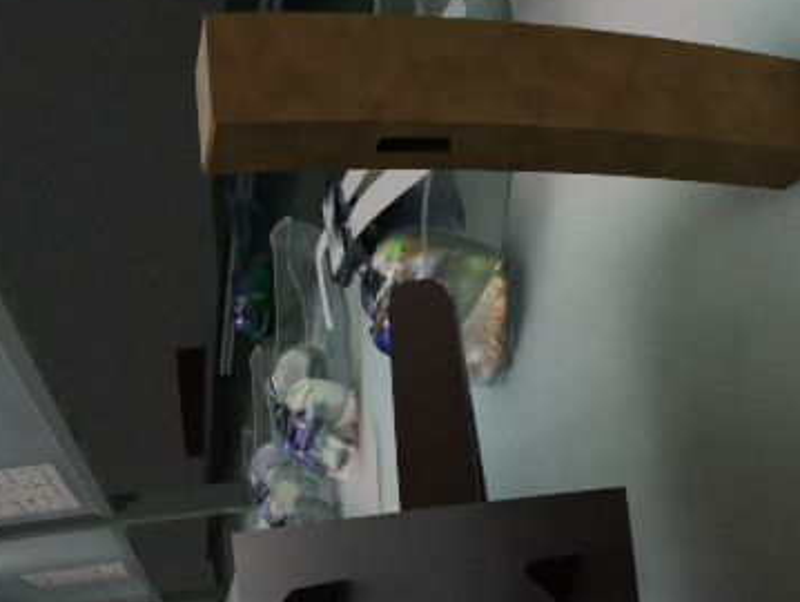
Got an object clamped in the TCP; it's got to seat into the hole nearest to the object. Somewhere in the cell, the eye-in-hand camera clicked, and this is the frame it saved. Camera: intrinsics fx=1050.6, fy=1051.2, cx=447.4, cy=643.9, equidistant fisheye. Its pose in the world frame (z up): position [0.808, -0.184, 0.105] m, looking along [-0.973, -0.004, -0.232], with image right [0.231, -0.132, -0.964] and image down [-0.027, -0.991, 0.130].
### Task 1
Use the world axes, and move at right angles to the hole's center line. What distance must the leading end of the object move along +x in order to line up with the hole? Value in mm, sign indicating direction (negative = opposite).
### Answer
9

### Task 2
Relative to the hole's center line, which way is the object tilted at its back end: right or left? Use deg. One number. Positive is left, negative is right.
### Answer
1

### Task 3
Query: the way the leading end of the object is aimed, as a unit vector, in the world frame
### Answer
[0.28, 0.96, 0.05]

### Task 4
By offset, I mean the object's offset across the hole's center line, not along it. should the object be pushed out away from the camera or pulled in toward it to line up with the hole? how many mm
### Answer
pulled in toward the camera, 8 mm

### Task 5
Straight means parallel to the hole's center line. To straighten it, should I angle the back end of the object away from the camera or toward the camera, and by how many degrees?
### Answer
Toward the camera, 17 degrees

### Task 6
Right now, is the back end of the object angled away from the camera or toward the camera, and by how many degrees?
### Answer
Away from the camera, 17 degrees

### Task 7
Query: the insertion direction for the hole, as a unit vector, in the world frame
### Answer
[0.00, 1.00, 0.00]

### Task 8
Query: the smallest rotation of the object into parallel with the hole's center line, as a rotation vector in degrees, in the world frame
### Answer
[-3, 0, 16]

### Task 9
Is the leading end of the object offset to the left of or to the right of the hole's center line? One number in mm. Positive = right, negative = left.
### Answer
-2

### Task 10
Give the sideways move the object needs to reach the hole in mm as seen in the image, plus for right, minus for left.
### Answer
+2 mm

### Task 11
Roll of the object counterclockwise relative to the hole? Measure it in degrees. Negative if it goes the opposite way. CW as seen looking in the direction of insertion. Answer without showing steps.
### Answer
31

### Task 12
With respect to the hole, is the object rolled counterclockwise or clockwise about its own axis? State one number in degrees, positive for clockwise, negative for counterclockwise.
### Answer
-31
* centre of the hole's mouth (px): [417, 145]
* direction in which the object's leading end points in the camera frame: [-0.11, -0.95, -0.29]
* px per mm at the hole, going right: 7.2
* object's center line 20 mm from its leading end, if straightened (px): [438, 413]
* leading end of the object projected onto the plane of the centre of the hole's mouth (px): [405, 171]
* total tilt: 17°
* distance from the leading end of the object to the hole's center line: 9 mm
